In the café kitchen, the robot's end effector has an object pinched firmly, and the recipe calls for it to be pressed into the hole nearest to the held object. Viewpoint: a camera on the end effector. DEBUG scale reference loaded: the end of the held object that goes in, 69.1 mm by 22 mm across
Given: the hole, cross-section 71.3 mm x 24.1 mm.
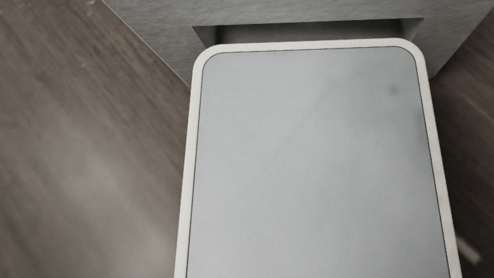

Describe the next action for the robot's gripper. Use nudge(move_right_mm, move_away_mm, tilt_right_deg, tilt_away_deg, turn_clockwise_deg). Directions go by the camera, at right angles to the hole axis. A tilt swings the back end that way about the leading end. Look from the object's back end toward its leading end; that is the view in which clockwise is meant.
nudge(0.3, -0.3, 0, 1, 0)
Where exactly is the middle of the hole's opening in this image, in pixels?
(309, 41)
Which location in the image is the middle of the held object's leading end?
(309, 56)
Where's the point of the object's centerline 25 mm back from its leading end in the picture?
(312, 128)
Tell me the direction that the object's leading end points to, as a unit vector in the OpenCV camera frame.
[-0.04, -0.94, 0.34]
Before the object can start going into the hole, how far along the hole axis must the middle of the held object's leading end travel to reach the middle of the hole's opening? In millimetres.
5 mm
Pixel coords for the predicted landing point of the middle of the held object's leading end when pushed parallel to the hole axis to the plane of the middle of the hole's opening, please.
(308, 41)
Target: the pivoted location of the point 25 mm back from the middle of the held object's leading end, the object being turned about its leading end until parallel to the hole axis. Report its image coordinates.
(312, 128)
